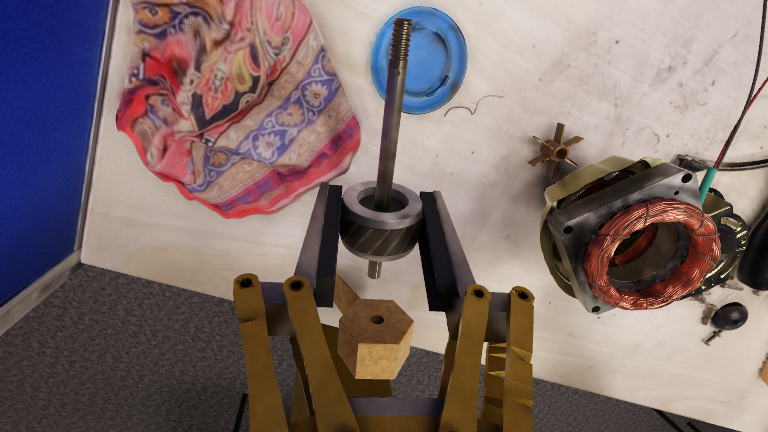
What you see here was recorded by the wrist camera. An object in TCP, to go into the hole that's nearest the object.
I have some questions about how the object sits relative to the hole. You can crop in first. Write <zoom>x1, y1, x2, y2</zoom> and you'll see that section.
<zoom>300, 230, 440, 370</zoom>
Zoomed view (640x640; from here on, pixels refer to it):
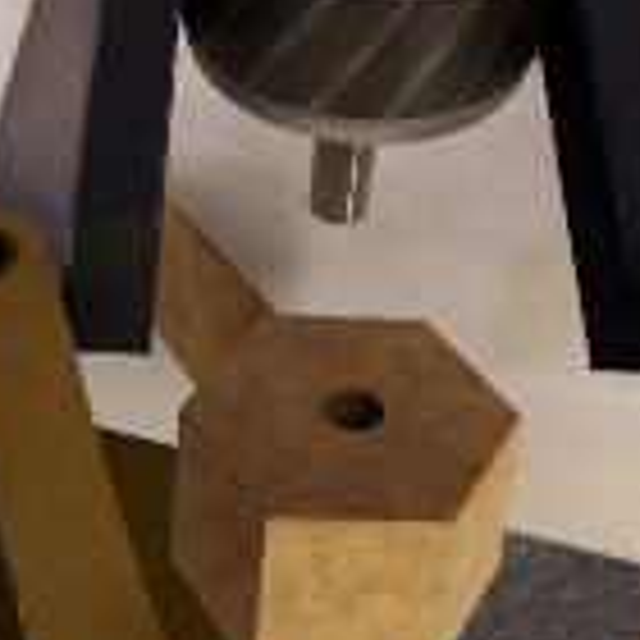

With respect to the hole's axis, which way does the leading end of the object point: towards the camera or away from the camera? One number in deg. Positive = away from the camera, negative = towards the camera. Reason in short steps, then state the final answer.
Leading end at [338, 208]
20 mm back along its center line: [351, 90]
If it were straight, that would be at [351, 78]
The difference has a component of 10.1 px towards the camera
At about 3.91 px/mm, that's 10.1 / 3.91 = 2.6 mm
Its rear end leans asin(2.6 / 20) = 7° that way, so its leading end points away from the camera
So: +7

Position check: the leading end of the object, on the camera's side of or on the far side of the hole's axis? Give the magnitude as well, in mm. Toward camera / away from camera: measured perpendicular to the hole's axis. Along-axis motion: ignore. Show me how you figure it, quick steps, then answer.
Leading end at [338, 208], hole at [353, 410]
Gap along the axis ≈ 34.7 mm
Pushed straight in, it lands at [318, 410]
Its miss has a component of 4.4 px towards the camera
Scale that way ≈ 4.77 px/mm
Offset = 4.4 / 4.77 = 0.9 mm
So: camera's side, 0.9 mm

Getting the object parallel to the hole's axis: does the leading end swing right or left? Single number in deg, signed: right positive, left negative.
+1
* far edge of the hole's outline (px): [355, 389]
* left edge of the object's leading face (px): [307, 204]
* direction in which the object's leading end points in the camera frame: [-0.10, 0.84, 0.53]
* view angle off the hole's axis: 49 deg
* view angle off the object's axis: 48 deg
